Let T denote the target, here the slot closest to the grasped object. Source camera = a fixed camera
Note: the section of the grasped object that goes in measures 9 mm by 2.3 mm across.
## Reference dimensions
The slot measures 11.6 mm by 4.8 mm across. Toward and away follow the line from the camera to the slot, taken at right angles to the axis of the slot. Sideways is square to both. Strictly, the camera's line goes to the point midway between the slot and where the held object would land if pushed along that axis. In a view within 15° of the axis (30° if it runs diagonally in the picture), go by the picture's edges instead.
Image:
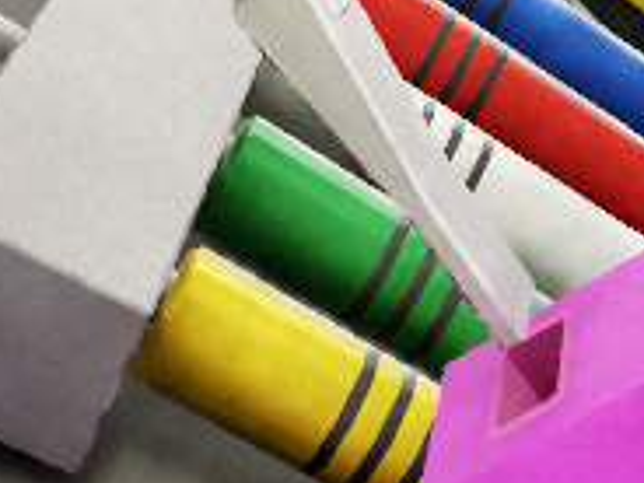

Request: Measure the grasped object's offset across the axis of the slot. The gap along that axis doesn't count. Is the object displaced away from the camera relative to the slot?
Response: Yes
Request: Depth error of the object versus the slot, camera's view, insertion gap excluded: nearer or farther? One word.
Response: farther
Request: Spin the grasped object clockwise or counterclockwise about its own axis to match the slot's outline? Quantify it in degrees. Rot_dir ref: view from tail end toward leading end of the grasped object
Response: 0°
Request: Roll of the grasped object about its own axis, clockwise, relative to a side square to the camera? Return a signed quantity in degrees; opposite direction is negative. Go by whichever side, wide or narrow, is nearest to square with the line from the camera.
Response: 17
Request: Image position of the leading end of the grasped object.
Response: (521, 320)
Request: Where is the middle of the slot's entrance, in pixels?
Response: (530, 372)
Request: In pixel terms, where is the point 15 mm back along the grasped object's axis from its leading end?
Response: (384, 127)
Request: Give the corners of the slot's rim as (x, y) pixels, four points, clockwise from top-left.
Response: (506, 350), (565, 316), (556, 395), (494, 430)
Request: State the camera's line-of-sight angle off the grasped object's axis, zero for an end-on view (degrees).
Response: 72
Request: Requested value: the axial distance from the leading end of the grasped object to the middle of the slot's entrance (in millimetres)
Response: 2.4
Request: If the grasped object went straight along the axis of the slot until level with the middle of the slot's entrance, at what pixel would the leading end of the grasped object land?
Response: (541, 348)
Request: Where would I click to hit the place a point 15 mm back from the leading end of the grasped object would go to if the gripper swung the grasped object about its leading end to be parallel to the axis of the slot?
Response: (383, 128)
